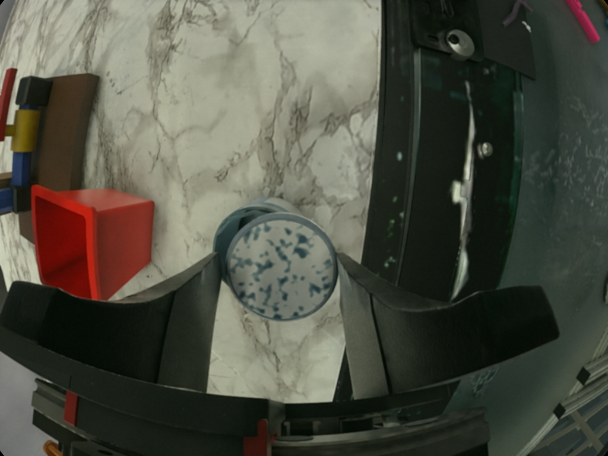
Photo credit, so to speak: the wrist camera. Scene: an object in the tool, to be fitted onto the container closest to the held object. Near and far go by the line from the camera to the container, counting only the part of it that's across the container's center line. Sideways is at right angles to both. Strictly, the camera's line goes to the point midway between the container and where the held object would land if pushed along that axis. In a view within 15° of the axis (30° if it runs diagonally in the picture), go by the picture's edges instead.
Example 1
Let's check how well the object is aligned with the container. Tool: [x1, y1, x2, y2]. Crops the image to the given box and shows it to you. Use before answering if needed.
[140, 120, 430, 410]
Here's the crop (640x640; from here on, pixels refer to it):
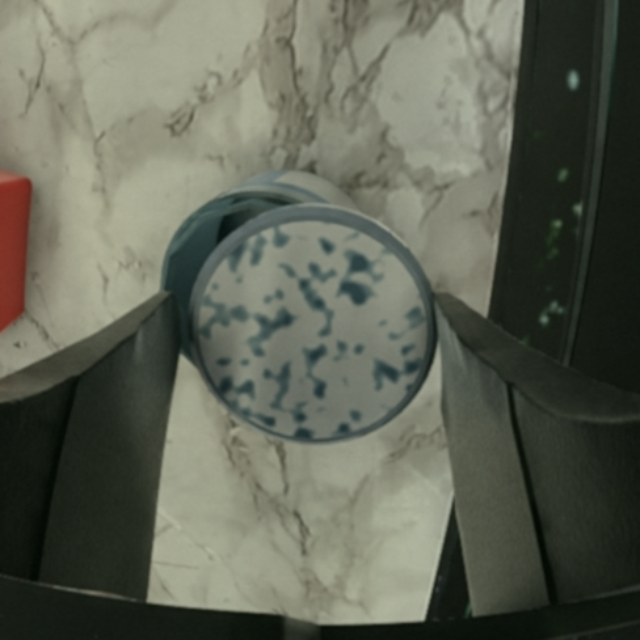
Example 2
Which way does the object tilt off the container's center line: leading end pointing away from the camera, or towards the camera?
Away
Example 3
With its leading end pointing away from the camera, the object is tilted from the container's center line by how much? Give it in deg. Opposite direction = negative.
+7.3
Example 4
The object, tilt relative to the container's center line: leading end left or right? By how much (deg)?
Left, 2.2°
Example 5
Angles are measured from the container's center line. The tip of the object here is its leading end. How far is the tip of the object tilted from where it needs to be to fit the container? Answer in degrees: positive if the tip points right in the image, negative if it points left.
-2.2°
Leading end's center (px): (313, 323)
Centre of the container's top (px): (253, 306)
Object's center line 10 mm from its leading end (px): (311, 334)
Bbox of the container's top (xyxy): [158, 203, 357, 397]
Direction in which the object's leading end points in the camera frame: [-0.03, -0.14, 0.99]
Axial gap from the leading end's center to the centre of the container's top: 5 mm
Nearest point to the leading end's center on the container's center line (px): (249, 312)
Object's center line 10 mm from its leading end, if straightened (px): (308, 338)
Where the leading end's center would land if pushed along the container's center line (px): (316, 316)
